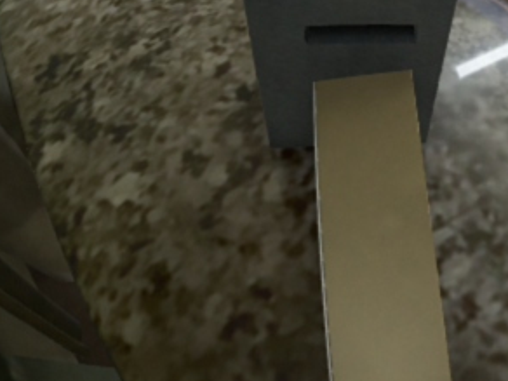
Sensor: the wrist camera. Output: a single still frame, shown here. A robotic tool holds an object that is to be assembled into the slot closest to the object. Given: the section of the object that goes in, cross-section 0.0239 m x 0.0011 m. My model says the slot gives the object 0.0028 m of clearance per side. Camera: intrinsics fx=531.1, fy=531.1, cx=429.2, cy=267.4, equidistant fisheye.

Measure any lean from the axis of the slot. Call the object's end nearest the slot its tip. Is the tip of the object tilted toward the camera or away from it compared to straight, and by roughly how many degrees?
Toward the camera, 7°
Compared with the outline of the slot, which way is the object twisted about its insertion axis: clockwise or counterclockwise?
It's twisted counterclockwise.
